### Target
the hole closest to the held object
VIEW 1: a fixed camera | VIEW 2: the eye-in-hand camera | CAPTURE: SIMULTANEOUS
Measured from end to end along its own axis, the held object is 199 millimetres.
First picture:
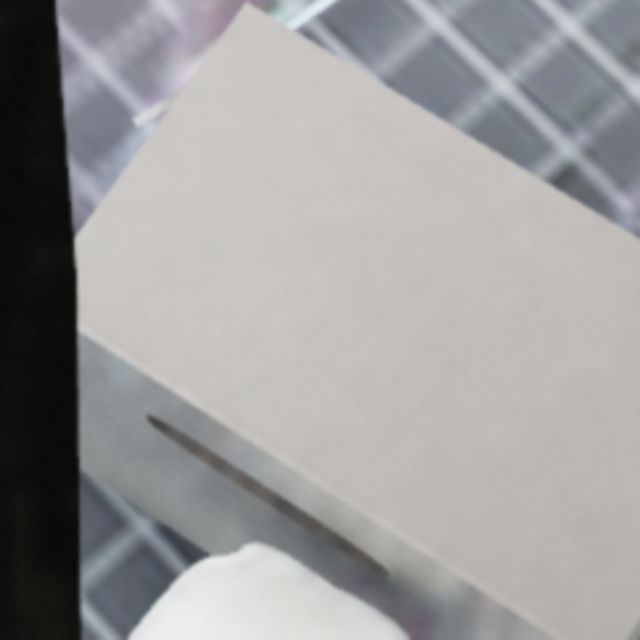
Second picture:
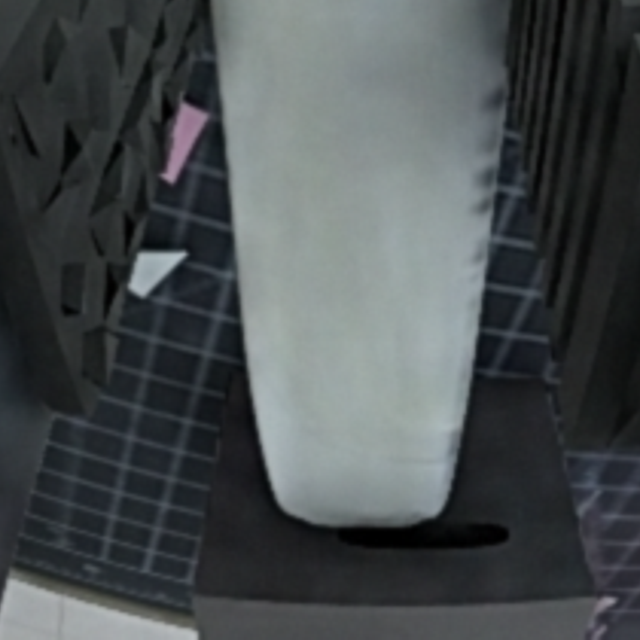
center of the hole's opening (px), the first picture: (266, 495)
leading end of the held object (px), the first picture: (334, 586)
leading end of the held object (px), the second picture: (361, 522)
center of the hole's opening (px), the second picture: (423, 535)
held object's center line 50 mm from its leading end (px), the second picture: (362, 360)
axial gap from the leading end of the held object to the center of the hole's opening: 3.5 mm
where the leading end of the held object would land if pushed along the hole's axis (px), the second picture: (360, 535)
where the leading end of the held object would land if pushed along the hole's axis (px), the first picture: (356, 553)
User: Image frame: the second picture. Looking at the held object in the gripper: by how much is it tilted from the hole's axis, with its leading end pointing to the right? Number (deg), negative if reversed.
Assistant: 0
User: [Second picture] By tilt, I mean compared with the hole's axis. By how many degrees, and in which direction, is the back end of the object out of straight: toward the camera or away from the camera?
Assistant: 15°, toward the camera
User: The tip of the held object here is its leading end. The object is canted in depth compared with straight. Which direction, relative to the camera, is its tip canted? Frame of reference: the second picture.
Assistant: Away from the camera
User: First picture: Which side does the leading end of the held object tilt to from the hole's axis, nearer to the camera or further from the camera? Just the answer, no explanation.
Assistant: further
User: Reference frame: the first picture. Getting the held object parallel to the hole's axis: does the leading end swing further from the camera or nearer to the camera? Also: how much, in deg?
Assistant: nearer, 15°
